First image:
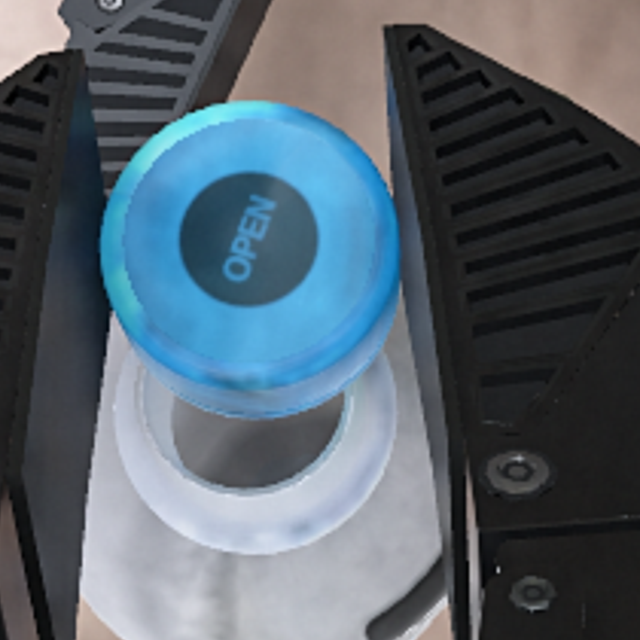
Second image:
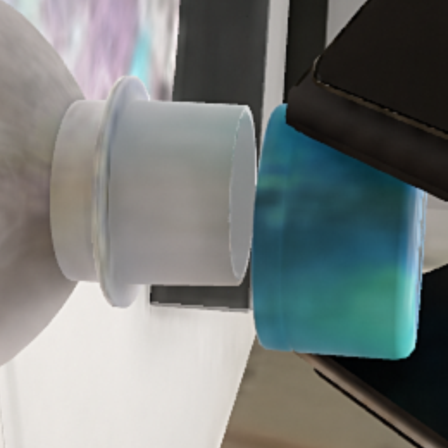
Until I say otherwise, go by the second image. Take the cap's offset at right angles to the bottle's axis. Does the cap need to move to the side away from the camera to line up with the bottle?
Yes
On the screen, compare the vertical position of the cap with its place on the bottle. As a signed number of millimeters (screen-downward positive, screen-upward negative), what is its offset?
+4 mm
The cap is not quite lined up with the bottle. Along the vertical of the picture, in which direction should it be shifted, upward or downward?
Upward
